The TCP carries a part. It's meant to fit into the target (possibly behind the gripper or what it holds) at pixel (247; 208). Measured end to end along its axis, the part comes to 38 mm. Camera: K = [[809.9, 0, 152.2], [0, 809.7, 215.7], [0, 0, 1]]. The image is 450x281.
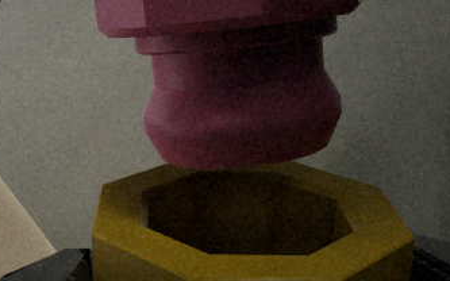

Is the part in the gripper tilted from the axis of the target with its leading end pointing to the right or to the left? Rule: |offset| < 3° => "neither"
right
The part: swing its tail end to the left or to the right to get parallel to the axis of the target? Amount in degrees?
8° right
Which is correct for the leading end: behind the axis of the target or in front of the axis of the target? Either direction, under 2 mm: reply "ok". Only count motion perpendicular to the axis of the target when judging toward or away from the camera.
ok
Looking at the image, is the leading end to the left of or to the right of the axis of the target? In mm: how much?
0.7 mm left
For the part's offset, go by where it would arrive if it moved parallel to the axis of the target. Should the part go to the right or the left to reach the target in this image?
The right
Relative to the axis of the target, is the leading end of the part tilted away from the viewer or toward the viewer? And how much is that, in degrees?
8° toward
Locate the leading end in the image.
(244,150)
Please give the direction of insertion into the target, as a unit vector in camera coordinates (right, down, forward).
[-0.01, 0.92, 0.40]
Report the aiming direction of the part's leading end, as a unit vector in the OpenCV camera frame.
[0.11, 0.96, 0.25]
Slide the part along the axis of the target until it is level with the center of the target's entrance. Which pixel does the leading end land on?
(240,208)
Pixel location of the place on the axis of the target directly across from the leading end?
(250,150)
